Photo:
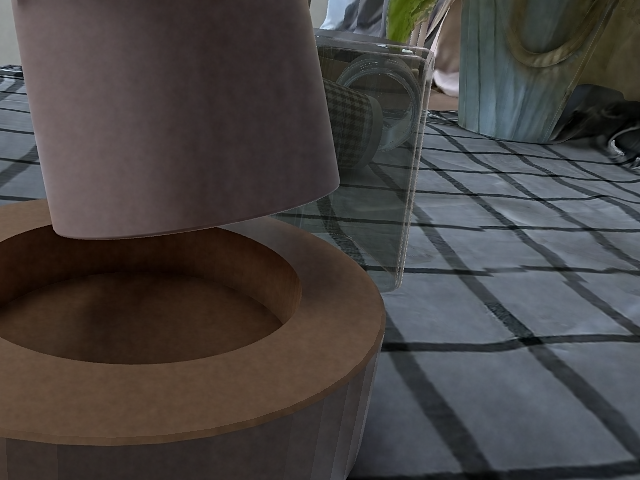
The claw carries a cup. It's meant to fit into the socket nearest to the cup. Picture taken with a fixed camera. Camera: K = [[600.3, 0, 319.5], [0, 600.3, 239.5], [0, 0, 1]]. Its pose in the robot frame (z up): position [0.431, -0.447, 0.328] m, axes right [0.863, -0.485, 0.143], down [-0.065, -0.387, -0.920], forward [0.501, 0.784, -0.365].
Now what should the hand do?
Tilt the cup's top 14° to the right and 11° toward the viewer, pivoting on its lower end. Move the cup 13.6 mm to the left and 16.1 mm toward the viewer. Then push it straight in.
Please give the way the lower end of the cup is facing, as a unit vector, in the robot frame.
[0.17, -0.25, -0.95]
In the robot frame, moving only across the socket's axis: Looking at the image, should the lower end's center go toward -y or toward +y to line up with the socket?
-y
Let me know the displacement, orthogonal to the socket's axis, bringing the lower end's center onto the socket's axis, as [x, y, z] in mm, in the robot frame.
[-17.9, -11.2, 0.0]
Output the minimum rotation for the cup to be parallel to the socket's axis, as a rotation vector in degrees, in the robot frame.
[15, 10, 0]
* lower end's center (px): (202, 203)
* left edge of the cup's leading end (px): (57, 227)
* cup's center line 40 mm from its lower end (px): (174, 49)
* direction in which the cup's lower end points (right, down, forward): [0.13, 0.96, 0.24]
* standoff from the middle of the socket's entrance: 14.0 mm
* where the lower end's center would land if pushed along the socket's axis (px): (199, 250)
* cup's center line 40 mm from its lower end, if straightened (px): (214, 50)
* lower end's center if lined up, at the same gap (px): (146, 221)
